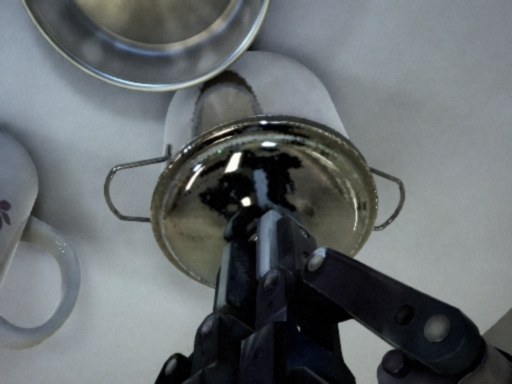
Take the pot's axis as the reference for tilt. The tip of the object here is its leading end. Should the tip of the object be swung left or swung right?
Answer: It should be swung left.
